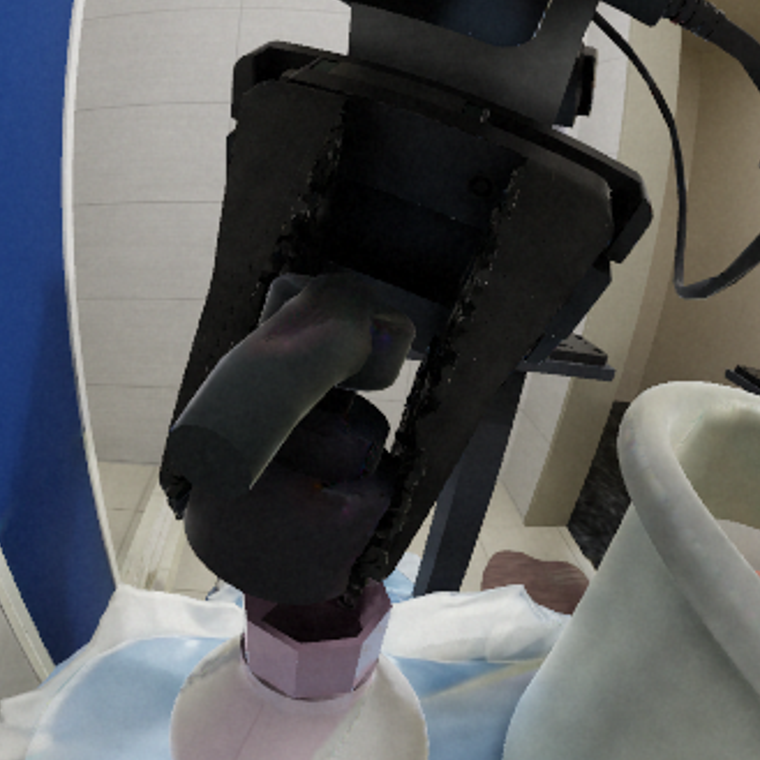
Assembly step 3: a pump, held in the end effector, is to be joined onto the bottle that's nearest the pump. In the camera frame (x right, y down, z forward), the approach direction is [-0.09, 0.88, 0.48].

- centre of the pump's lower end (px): (274, 534)
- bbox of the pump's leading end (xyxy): [183, 479, 361, 605]
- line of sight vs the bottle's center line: 43.3°
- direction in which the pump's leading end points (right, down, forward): [-0.32, 0.85, 0.42]
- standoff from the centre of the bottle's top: 7 mm
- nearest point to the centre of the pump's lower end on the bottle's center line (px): (319, 562)
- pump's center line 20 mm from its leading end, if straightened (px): (279, 427)
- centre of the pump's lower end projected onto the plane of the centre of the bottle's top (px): (274, 564)
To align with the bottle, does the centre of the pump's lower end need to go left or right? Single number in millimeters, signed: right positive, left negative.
7
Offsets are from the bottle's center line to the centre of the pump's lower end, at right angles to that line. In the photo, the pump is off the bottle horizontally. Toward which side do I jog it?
The right side
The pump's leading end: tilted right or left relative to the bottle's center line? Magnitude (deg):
left, 13.6°
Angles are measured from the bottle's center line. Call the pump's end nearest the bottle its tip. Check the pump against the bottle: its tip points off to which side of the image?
Left
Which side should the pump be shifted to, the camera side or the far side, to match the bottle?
The camera side, 6 mm.
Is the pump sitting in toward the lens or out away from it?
out
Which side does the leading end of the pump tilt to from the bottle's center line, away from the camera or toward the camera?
toward
